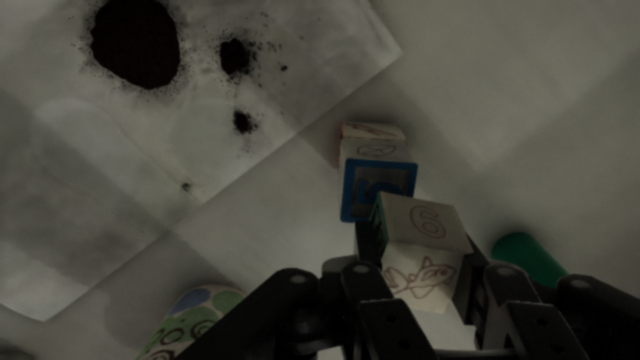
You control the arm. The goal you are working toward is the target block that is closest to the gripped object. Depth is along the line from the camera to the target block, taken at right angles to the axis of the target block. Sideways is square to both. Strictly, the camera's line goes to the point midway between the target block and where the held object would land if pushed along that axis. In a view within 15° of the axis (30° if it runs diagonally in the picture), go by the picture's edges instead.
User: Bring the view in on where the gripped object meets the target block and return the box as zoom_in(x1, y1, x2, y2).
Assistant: zoom_in(260, 110, 490, 340)
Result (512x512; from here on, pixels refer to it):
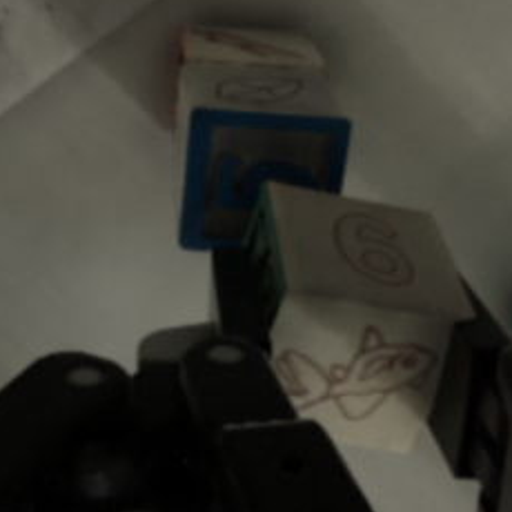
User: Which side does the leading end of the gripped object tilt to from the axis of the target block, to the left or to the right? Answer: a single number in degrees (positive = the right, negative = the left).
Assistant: 4
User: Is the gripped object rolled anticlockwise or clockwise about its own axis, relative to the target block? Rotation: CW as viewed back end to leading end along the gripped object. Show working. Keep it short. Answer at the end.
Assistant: Across its leading end, its midline runs from (242, 245) to (399, 274)
Matched to the target block, that would run from (239, 254) to (403, 265)
So it's rolled about 8° clockwise
Answer: clockwise
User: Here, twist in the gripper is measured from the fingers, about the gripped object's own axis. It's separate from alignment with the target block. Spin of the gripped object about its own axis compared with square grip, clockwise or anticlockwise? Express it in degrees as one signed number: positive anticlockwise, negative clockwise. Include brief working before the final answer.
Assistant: Across its leading end, its midline runs from (242, 245) to (399, 274)
Square in the fingers, that would run from (239, 259) to (403, 261)
So it's rolled about 12° clockwise
Answer: -12
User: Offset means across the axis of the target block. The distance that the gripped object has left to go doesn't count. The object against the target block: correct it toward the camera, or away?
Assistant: toward the camera
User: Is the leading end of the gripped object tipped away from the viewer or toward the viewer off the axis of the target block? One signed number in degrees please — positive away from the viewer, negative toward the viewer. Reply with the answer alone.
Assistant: -8
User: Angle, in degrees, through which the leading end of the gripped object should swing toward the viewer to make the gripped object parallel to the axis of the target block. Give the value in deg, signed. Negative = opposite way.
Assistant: -8
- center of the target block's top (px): (263, 186)
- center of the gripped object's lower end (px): (321, 260)
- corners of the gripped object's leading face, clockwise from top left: (265, 177), (429, 209), (371, 333), (220, 306)
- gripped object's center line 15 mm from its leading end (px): (335, 315)
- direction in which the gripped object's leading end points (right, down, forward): [0.01, -0.52, 0.85]
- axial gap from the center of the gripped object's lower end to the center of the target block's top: 9.5 mm
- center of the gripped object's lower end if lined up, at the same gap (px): (269, 208)
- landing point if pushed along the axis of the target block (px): (312, 236)
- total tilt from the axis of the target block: 9°
